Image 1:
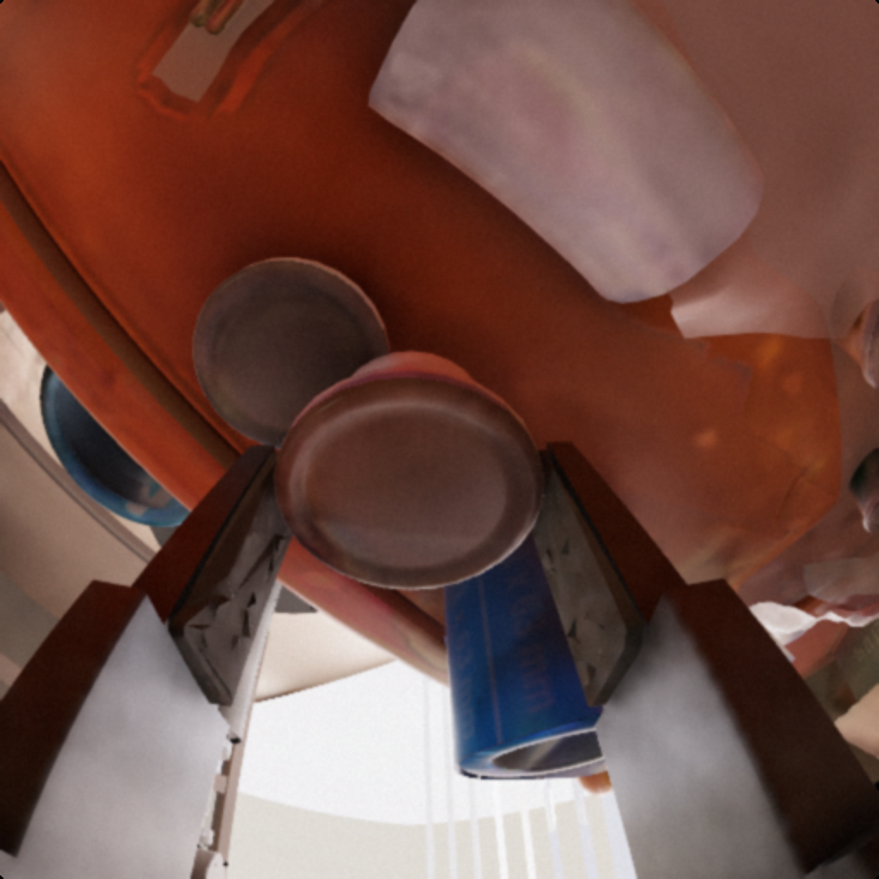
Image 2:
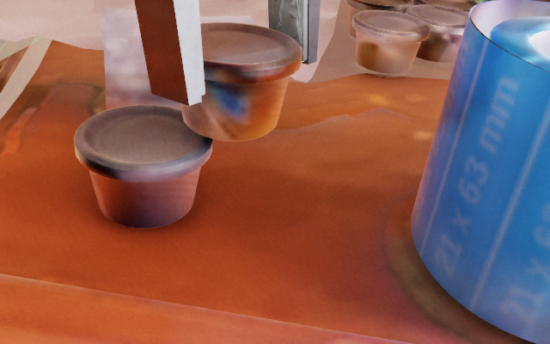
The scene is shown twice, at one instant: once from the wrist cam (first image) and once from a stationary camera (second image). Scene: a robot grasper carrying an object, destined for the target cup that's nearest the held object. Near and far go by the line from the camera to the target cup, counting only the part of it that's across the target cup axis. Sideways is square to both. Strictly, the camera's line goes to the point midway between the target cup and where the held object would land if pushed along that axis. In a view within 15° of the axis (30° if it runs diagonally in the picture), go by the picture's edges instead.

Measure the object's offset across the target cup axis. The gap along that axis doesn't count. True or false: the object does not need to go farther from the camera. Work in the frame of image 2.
True
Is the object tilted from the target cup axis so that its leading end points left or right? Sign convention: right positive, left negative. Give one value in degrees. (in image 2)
+1
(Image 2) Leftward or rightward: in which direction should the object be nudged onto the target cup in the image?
Leftward
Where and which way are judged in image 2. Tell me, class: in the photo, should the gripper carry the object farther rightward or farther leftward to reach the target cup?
It should carry it farther leftward.
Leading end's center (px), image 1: [411, 421]
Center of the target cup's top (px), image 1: [283, 367]
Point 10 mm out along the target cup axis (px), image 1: [267, 390]
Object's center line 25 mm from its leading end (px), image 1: [408, 505]
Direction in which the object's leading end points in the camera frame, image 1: [-0.04, -0.54, 0.84]
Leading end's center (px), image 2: [230, 120]
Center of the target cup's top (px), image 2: [145, 132]
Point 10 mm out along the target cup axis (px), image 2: [144, 102]
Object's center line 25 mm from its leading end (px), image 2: [233, 44]
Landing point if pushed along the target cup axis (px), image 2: [230, 124]
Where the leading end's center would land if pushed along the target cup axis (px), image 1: [411, 417]
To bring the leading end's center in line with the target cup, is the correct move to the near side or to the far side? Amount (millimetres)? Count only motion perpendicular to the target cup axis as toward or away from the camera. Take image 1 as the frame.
Near side, 2.0 mm
